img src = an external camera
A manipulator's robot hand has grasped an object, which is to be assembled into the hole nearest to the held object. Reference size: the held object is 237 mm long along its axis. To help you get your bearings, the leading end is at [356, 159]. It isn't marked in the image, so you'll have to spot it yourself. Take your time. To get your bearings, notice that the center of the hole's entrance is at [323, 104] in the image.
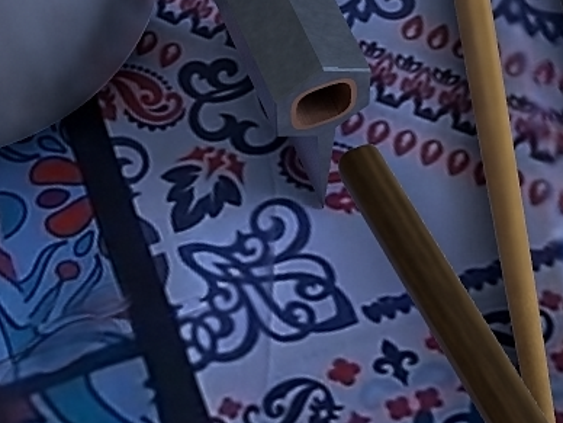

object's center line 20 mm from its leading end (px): [409, 246]
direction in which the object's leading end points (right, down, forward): [-0.34, -0.71, 0.62]
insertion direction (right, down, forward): [-0.34, -0.82, 0.46]
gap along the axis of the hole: 9.4 mm
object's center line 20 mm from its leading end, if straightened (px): [406, 260]
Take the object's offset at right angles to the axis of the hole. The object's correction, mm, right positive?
-0.8 mm
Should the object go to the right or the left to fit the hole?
It should go to the left.
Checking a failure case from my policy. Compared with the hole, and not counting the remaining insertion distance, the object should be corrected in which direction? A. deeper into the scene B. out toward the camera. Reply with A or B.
B
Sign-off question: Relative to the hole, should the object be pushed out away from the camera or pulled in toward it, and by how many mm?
In toward the camera, 4.4 mm
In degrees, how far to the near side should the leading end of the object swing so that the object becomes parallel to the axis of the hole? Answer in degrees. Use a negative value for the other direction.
+10
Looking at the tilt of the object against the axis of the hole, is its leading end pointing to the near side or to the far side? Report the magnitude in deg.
10° to the far side
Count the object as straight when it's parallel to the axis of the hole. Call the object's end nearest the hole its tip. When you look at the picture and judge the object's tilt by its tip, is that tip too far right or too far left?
The tip is too far left.
